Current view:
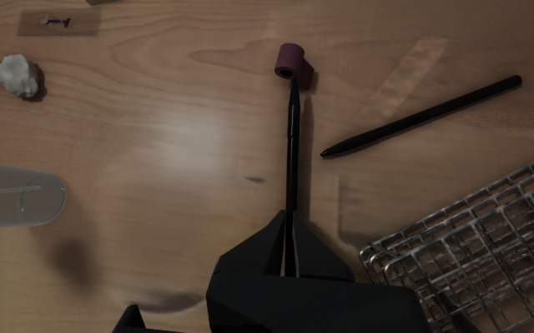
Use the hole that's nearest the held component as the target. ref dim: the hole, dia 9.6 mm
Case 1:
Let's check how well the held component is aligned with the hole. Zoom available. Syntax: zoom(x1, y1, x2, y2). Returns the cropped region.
zoom(230, 40, 330, 140)
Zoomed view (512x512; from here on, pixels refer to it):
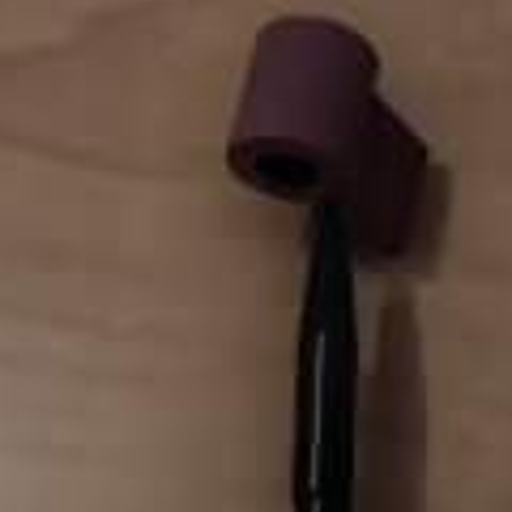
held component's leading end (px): [331, 199]
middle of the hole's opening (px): [287, 171]
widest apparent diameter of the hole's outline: 72 px
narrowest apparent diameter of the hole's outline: 34 px
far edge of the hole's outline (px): [283, 187]
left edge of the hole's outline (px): [252, 162]
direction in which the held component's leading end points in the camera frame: [0.03, -0.99, 0.11]
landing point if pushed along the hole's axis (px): [335, 184]
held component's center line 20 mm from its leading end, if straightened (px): [296, 338]
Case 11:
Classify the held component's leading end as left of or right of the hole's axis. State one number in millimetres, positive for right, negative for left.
6.7
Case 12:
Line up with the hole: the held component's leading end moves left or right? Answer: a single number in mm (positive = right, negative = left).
-6.7
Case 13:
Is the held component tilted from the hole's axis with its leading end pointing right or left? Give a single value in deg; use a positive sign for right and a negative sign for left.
-12
